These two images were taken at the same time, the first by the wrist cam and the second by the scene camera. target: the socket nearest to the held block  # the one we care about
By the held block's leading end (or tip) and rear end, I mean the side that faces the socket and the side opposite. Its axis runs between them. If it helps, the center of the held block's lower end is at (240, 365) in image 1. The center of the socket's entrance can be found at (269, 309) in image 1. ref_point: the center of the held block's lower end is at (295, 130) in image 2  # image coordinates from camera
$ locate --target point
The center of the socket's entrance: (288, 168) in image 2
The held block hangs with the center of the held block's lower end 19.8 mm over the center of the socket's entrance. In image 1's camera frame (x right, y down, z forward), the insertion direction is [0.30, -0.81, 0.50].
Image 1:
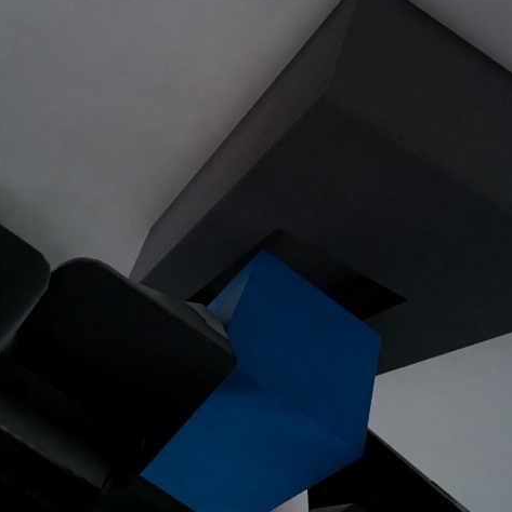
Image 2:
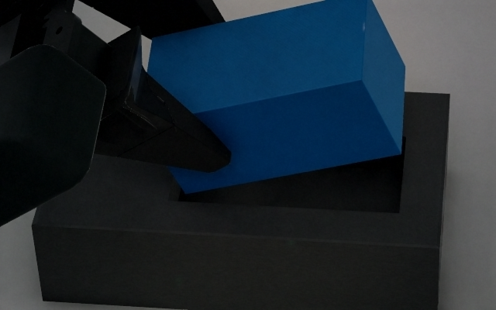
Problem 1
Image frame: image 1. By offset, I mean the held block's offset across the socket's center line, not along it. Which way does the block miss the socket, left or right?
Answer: left
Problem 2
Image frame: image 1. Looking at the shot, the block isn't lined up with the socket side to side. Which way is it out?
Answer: Left
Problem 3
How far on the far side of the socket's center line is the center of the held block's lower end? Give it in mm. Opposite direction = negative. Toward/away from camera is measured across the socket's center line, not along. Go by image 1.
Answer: 2.0
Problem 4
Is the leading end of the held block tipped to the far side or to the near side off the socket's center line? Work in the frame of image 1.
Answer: far side
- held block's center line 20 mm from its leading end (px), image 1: (220, 415)
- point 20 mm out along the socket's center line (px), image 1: (251, 367)
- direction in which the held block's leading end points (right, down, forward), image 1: [0.29, -0.56, 0.78]
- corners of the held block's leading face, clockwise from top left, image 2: (197, 108), (405, 66), (401, 154), (185, 194)
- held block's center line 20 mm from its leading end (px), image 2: (274, 94)
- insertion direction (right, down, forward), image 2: [0.04, 0.76, 0.65]
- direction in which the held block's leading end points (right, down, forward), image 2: [0.38, 0.61, 0.70]
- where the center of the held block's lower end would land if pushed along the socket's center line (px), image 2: (296, 172)
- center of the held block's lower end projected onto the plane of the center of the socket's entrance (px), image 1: (258, 309)
